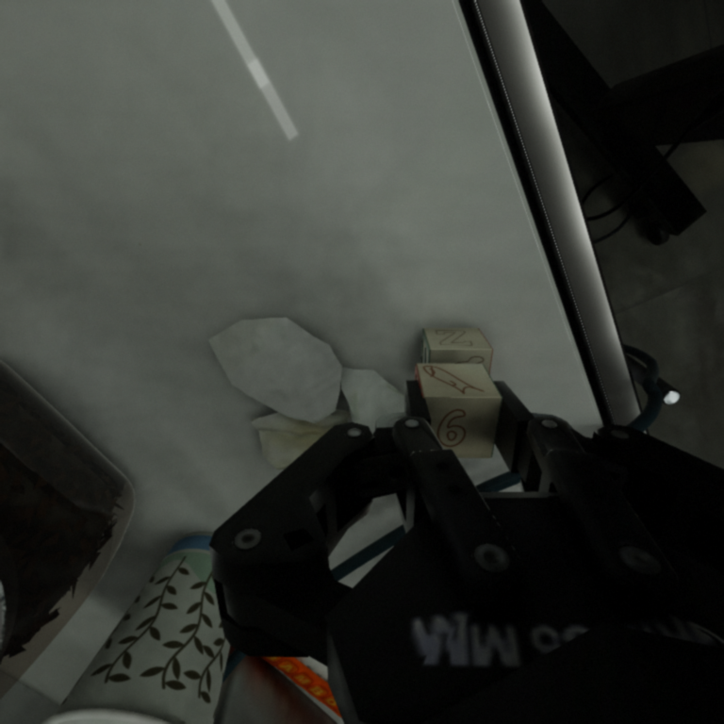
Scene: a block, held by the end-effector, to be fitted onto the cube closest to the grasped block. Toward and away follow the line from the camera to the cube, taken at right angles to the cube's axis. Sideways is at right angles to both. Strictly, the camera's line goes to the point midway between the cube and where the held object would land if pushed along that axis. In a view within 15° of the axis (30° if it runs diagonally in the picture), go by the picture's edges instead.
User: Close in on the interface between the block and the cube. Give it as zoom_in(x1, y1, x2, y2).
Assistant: zoom_in(370, 280, 570, 480)
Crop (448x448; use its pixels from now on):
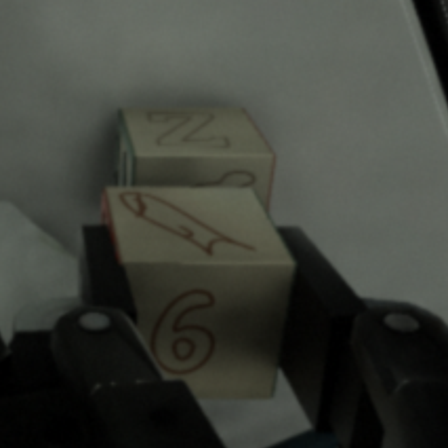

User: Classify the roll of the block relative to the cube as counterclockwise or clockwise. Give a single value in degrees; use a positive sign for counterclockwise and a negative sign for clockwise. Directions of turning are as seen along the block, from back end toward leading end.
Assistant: 0

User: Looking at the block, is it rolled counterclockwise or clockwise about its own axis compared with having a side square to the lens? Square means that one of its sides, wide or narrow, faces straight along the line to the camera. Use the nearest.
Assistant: Clockwise

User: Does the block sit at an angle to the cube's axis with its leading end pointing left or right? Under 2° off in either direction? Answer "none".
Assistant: none

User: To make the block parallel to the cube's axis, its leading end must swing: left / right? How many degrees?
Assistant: 0°

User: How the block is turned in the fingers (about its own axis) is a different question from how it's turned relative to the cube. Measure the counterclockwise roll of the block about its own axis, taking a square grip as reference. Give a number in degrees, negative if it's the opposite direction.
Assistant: 0

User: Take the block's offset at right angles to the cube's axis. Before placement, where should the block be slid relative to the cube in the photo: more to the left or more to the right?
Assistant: It should be slid more to the right.

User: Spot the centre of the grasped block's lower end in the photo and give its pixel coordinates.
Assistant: (171, 249)

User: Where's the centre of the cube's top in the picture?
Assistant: (198, 216)

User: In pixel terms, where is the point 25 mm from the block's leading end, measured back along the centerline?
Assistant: (194, 319)

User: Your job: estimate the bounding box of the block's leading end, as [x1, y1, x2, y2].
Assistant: [95, 185, 254, 309]

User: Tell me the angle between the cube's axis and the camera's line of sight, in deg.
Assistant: 30°

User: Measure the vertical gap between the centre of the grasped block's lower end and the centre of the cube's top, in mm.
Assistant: 12.2 mm

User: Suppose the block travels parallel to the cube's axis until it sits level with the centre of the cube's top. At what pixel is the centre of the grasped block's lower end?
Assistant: (162, 221)
